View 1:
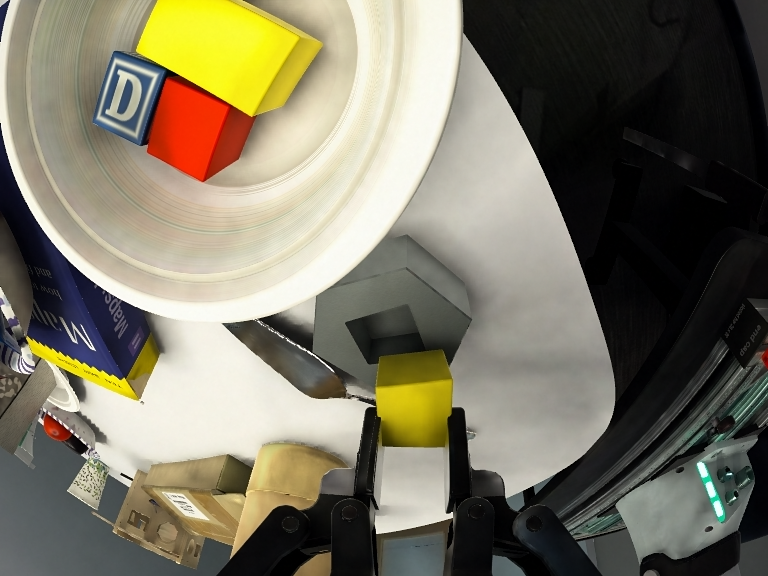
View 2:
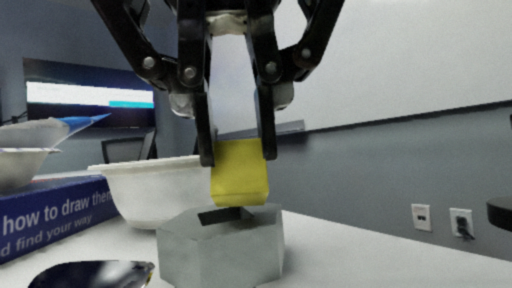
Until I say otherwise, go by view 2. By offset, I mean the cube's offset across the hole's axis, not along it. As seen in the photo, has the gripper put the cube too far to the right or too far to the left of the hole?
It has put it too far to the right.
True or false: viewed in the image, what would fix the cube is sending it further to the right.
False
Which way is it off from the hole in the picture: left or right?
Right
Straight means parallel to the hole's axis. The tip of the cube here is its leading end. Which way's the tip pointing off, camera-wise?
Toward the camera.
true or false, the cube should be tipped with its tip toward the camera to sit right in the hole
false
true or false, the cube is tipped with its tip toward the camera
true
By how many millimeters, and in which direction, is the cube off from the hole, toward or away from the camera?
17.8 mm toward the camera
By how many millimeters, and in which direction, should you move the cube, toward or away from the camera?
17.8 mm away from the camera
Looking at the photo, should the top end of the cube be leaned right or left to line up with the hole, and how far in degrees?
Left, 4°
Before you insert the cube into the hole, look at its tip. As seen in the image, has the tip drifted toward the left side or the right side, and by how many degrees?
The left side, 4 degrees
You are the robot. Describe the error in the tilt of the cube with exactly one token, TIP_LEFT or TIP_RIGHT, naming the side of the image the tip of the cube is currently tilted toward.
TIP_LEFT
